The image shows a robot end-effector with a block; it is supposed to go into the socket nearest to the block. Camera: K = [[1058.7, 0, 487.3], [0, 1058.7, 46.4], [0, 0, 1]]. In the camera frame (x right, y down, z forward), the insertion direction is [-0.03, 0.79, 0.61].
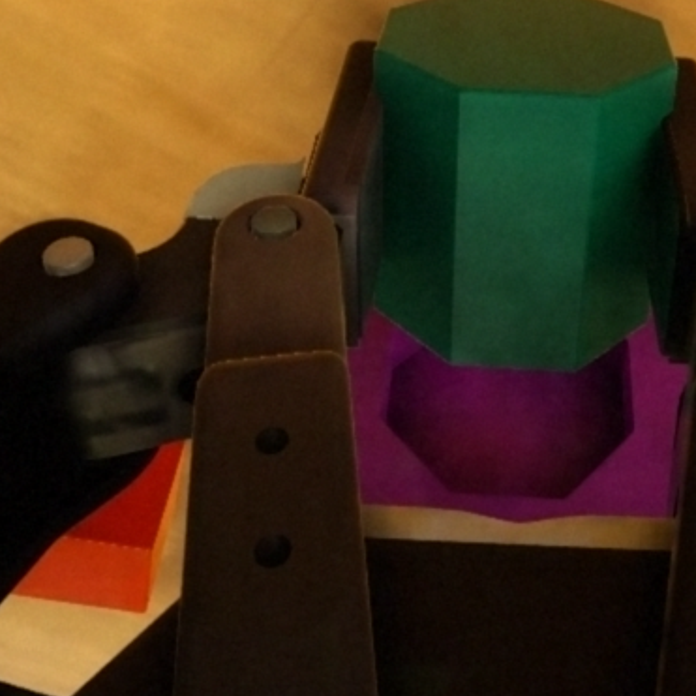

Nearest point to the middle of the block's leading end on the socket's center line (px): (516, 287)
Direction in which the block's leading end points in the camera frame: [-0.04, 0.93, 0.36]
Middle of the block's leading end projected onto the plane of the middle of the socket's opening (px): (507, 375)
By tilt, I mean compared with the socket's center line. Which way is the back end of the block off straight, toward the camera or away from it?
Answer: Away from the camera, by 16°.
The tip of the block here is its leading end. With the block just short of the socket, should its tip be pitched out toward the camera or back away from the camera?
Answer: Back away from the camera
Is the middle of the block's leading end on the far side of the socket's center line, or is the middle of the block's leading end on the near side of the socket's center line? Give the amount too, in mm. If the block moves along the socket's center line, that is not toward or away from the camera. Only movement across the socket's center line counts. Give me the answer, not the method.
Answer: 0.5 mm to the far side
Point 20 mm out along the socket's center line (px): (516, 293)
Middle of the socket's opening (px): (510, 378)
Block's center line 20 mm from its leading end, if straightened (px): (520, 184)
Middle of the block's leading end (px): (513, 284)
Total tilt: 16°
